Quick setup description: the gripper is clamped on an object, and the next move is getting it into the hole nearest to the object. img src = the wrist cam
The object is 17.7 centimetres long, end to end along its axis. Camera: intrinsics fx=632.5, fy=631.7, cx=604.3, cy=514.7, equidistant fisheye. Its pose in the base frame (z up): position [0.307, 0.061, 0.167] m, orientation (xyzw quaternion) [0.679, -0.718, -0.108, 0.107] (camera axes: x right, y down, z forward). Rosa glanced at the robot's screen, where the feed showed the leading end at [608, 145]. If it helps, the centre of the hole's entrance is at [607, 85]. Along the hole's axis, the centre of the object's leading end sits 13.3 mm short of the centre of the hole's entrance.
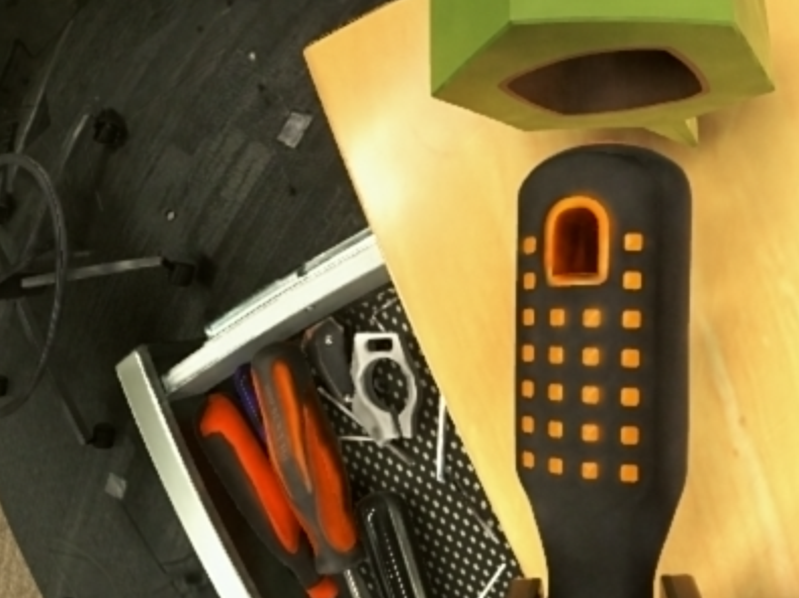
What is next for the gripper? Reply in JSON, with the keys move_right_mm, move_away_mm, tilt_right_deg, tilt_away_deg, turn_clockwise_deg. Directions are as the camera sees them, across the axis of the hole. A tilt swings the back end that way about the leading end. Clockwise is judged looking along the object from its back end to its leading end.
{"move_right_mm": 0.4, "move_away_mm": 2.7, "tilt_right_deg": 4, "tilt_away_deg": 1, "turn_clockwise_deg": 0}
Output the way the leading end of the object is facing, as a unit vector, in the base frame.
[1.00, -0.06, -0.02]
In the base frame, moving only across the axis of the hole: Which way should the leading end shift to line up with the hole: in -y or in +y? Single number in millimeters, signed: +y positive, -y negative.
-0.5
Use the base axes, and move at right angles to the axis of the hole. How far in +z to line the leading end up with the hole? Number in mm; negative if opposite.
-2.7
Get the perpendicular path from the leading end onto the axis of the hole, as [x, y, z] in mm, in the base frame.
[0.0, -0.5, -2.7]
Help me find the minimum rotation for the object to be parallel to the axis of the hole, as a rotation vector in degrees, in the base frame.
[0, -1, 4]
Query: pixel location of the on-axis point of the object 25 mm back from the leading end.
[607, 277]
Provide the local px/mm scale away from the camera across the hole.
1.8
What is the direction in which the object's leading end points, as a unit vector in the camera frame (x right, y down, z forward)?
[0.01, -0.96, -0.28]
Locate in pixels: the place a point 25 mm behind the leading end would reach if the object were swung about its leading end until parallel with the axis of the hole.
[616, 277]
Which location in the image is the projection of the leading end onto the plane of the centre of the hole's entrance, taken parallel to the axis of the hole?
[604, 80]
